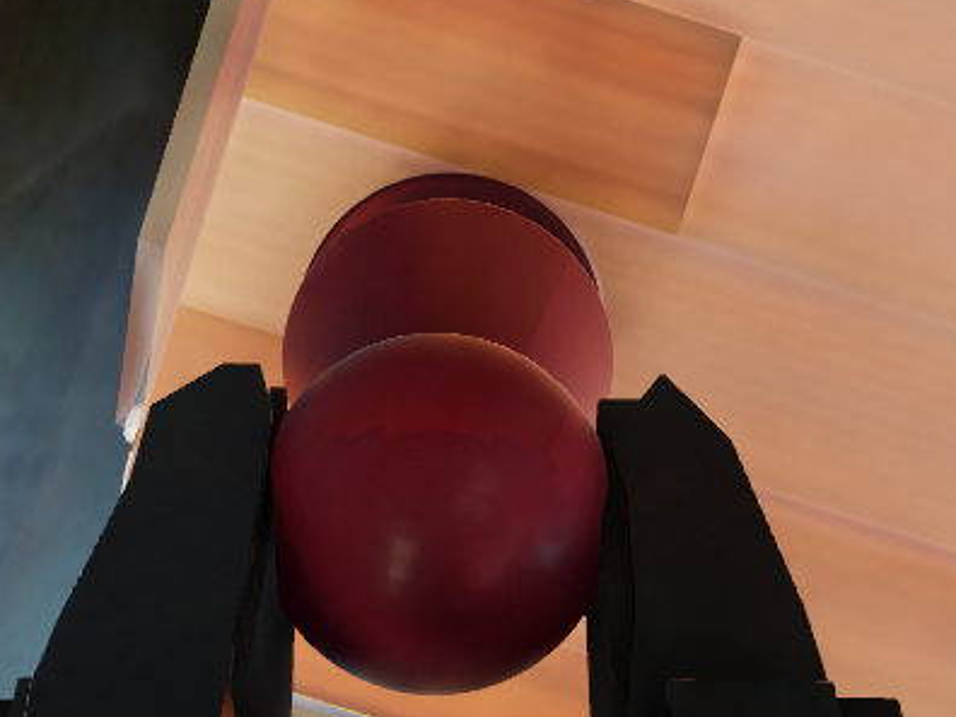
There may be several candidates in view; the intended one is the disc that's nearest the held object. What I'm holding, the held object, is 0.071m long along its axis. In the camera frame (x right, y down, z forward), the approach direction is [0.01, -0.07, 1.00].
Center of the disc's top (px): [449, 326]
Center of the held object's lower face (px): [447, 360]
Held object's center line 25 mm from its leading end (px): [443, 418]
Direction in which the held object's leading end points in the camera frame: [0.02, -0.23, 0.97]

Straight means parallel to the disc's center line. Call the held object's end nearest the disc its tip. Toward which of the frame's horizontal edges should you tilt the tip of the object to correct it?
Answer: Toward the bottom edge

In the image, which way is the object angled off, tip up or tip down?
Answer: Tip up
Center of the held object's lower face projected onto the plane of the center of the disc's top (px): [449, 346]
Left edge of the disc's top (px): [294, 326]
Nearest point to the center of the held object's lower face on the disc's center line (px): [448, 338]
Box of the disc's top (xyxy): [295, 172, 603, 478]

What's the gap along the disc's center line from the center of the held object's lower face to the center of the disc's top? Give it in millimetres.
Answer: Can't tell exactly from nearly end-on: probably 1 to 24 mm. A look from the side would settle it.

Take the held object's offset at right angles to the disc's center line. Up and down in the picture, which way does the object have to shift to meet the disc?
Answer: Up

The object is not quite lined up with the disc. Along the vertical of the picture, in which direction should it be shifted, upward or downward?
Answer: Upward
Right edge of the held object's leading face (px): [612, 360]
